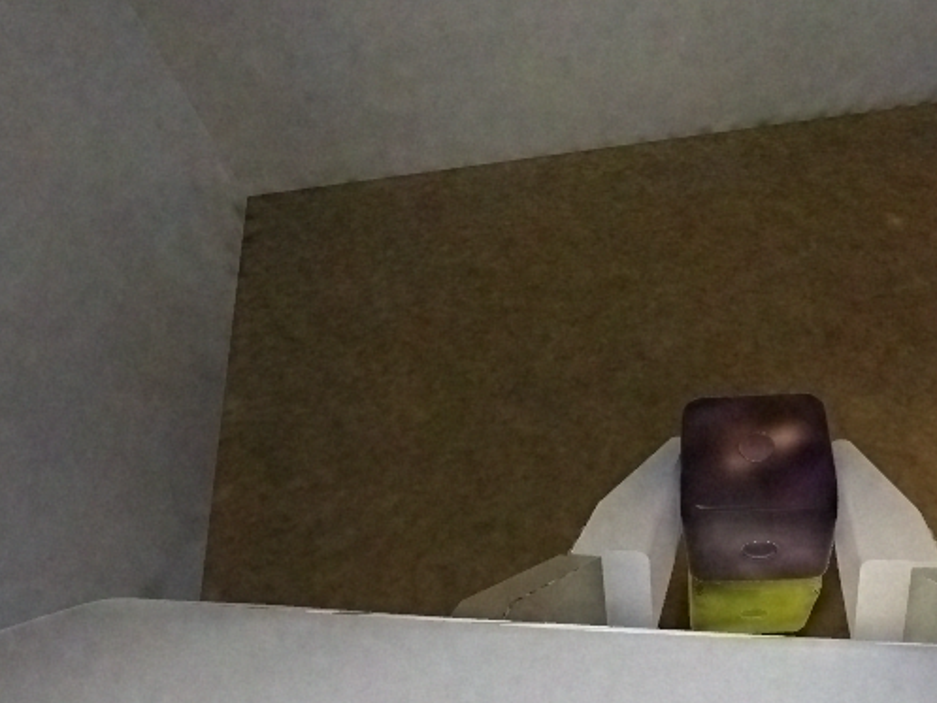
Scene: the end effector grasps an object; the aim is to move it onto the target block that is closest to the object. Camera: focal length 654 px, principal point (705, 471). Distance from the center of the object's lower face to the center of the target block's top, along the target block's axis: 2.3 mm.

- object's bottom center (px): (754, 526)
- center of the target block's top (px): (752, 530)
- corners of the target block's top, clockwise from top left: (690, 481), (804, 478), (820, 585), (694, 589)
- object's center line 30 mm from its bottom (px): (755, 460)
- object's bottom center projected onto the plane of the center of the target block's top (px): (753, 530)
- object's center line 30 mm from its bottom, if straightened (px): (764, 465)
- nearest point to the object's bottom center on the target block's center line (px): (753, 527)
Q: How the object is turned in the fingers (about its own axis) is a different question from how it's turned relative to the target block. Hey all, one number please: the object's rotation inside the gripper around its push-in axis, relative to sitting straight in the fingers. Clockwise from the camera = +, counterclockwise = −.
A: -5°
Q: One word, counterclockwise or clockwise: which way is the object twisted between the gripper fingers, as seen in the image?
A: counterclockwise
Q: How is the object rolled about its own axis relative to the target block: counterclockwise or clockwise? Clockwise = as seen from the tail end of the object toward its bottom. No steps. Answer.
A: clockwise
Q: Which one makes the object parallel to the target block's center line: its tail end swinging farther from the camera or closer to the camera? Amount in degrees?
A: closer, 2 deg
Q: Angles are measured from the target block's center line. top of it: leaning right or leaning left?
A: left
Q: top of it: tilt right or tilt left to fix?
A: right
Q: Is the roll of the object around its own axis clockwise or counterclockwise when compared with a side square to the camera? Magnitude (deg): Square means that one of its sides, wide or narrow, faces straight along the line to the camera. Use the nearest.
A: counterclockwise, 5 deg
